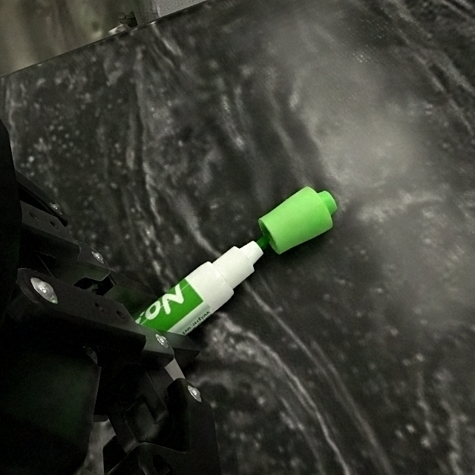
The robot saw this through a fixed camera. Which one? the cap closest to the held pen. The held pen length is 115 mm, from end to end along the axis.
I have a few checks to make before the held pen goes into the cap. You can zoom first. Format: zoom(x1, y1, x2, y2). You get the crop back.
zoom(190, 200, 300, 310)
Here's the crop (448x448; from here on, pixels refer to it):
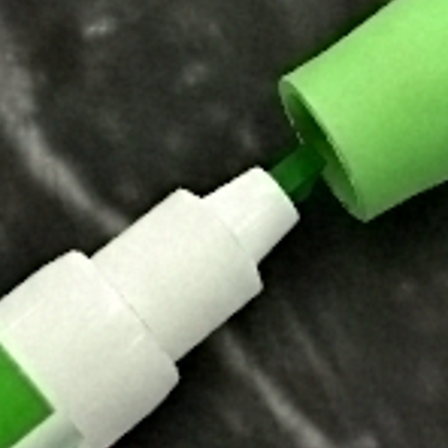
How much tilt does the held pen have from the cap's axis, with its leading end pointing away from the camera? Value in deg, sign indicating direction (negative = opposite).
3
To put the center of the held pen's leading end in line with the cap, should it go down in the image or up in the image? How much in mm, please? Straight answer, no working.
0 mm
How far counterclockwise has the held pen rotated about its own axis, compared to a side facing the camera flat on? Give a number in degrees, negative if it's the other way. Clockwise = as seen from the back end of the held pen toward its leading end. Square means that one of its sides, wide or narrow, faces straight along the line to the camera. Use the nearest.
16
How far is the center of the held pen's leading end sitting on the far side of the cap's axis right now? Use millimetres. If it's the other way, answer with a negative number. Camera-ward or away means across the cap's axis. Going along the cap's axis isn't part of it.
0
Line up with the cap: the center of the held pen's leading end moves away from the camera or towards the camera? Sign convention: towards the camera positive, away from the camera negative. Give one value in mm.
0
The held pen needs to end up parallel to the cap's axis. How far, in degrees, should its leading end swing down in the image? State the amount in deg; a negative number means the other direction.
8
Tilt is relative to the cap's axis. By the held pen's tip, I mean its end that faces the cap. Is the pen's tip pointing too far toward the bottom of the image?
No
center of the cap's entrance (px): (321, 151)
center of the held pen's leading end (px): (317, 156)
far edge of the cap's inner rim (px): (311, 157)
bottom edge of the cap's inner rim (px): (356, 210)
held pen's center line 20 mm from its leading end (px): (152, 290)
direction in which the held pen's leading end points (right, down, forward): [0.77, -0.62, 0.17]
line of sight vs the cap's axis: 80°
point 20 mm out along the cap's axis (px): (136, 259)
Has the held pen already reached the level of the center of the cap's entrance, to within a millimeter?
yes
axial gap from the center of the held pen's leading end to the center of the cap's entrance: 0 mm
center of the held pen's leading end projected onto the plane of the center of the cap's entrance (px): (322, 154)
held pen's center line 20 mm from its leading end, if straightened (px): (133, 264)
